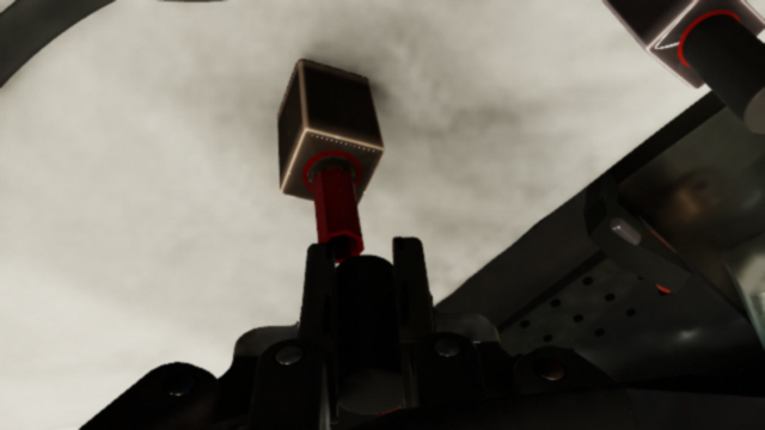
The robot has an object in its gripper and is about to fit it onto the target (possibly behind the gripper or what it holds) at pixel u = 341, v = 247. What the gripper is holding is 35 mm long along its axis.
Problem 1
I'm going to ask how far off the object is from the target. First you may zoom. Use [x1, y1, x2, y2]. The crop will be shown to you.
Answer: [230, 160, 500, 430]
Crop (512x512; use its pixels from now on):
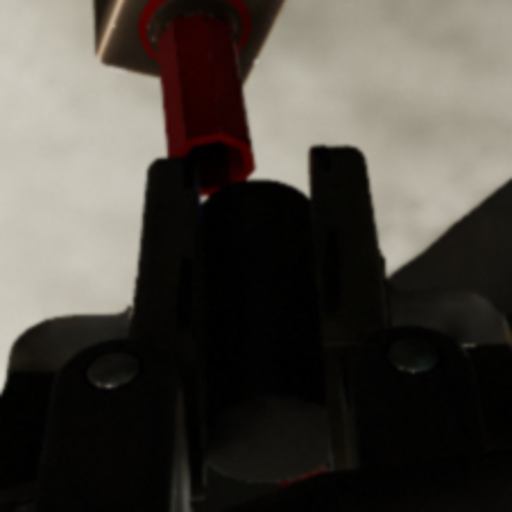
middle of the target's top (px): (212, 165)
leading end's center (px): (255, 223)
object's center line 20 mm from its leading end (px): (264, 339)
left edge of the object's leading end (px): (193, 229)
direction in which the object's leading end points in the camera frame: [-0.07, -0.64, 0.76]
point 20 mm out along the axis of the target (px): (225, 269)
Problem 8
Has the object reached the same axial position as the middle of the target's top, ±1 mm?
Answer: no
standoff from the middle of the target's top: 15.3 mm
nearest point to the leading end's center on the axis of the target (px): (222, 243)
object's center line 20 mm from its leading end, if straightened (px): (273, 341)
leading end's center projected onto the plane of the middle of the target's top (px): (243, 146)
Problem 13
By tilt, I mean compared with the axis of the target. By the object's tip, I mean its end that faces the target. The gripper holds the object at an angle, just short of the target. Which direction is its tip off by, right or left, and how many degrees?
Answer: Right, 3 degrees
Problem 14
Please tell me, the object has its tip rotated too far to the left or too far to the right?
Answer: Too far to the right.
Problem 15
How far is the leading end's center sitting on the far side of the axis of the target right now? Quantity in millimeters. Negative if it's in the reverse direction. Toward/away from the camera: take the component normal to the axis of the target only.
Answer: -3.0
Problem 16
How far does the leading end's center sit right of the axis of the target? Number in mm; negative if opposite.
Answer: 4.8
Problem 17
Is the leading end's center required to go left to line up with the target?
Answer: yes
